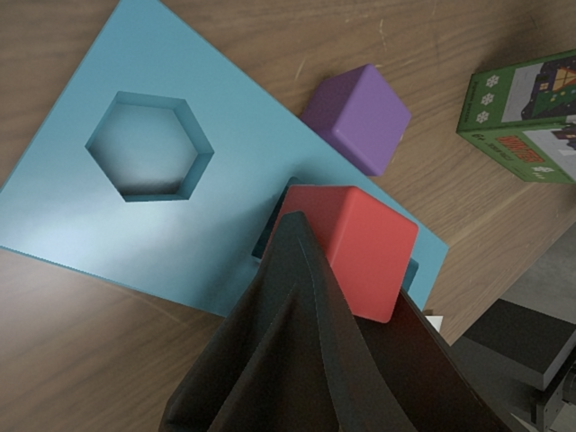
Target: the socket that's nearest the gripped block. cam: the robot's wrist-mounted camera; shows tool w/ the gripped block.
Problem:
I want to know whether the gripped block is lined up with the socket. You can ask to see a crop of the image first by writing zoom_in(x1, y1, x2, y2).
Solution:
zoom_in(190, 80, 440, 330)
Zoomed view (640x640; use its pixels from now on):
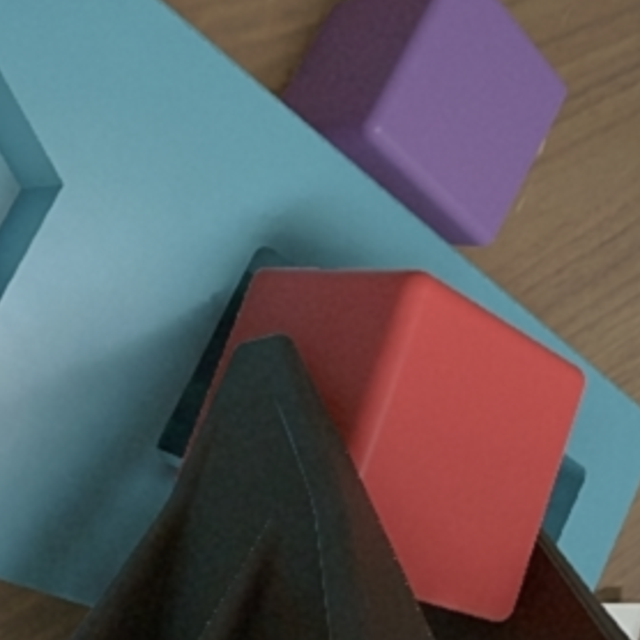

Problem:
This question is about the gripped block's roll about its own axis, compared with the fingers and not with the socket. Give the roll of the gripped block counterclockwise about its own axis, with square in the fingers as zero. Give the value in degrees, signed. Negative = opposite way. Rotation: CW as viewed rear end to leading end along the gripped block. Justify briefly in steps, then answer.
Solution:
Across its leading end, its midline runs from (260, 517) to (336, 309)
Square in the fingers, that would run from (257, 516) to (339, 310)
So it's rolled about 2° counterclockwise
Answer: 2

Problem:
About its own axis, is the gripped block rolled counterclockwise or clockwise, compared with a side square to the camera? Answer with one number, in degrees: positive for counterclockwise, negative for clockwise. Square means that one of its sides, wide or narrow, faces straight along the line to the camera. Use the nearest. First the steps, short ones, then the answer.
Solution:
Across its leading end, its midline runs from (260, 517) to (336, 309)
Square to the camera, that would run from (268, 519) to (328, 305)
So it's rolled about 6° clockwise
Answer: -6

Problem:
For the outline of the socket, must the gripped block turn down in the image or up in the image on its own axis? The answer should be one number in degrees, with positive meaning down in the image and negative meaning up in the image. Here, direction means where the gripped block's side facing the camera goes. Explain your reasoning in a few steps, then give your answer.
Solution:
Across its leading end, its midline runs from (260, 517) to (336, 309)
Matched to the socket, that would run from (252, 514) to (343, 313)
So it's rolled about 5° down in the image
Answer: -5

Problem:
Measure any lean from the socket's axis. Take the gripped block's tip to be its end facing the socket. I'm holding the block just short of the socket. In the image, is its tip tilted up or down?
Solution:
Down
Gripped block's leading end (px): (299, 411)
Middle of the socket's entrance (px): (292, 394)
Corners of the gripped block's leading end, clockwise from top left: (252, 264), (408, 348), (340, 542), (167, 487)
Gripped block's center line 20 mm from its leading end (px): (370, 431)
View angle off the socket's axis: 36 deg
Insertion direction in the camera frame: [-0.52, -0.15, 0.84]
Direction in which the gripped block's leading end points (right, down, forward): [-0.53, -0.10, 0.84]
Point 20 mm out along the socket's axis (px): (359, 418)
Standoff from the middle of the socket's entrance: 3.8 mm
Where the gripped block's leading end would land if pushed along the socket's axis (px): (287, 407)
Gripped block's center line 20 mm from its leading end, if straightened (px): (369, 438)
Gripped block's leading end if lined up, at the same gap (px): (303, 398)
